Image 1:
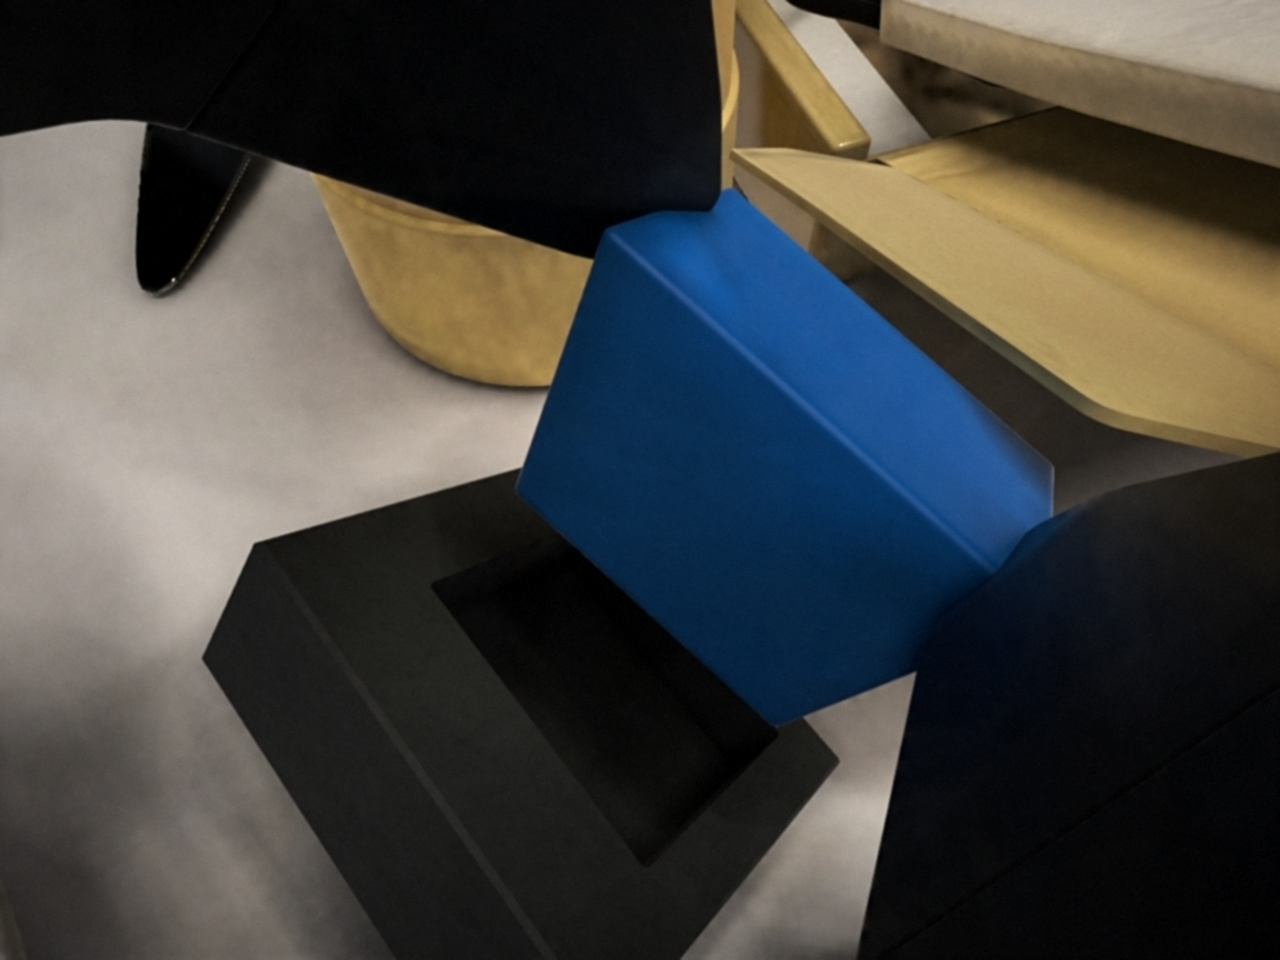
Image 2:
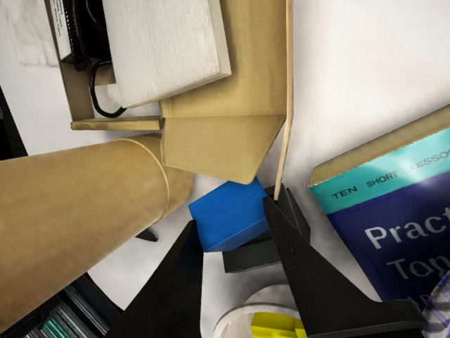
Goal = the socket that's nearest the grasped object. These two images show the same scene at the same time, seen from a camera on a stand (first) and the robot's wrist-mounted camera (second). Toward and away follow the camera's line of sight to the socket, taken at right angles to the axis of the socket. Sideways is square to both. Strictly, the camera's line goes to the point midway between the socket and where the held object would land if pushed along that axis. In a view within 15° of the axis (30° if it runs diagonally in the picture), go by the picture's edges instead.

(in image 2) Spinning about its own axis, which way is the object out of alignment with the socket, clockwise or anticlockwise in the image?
It's out anticlockwise.
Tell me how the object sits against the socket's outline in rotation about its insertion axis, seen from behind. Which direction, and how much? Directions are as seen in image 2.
Counterclockwise, 14 degrees
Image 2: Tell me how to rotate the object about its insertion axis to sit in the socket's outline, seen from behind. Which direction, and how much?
Clockwise, 14 degrees
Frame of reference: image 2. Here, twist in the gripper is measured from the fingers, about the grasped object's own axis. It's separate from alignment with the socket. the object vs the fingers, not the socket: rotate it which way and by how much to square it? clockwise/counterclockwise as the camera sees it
clockwise, 13°
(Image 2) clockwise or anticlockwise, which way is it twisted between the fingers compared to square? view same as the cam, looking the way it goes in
anticlockwise
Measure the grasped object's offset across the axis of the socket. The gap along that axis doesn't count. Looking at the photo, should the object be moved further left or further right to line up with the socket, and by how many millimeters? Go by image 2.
Further right, 2 mm
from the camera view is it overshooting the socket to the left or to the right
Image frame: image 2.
to the left
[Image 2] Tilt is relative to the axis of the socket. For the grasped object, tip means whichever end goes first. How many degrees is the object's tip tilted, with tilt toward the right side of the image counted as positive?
-2°
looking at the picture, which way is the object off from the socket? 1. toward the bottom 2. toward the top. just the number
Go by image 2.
1
